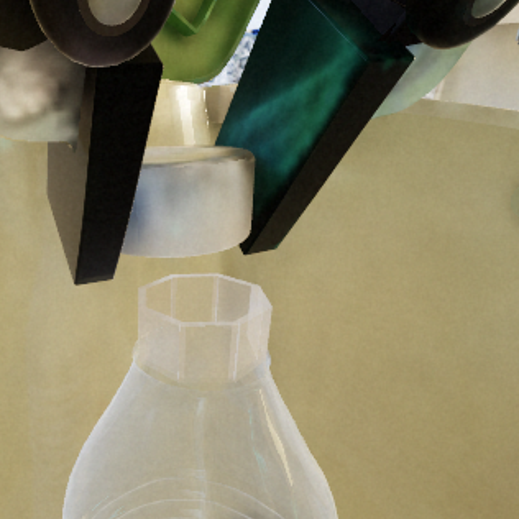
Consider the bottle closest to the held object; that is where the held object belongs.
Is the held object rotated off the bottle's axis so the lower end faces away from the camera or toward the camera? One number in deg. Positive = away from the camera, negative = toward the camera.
0
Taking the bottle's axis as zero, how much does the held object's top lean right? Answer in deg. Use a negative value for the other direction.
-1
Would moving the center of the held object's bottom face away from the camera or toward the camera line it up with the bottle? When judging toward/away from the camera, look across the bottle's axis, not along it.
toward
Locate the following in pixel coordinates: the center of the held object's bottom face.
(168, 235)
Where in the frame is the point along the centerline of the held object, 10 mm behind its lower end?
(168, 177)
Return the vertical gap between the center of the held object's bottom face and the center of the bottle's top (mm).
8.4 mm
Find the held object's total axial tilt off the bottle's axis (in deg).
1°
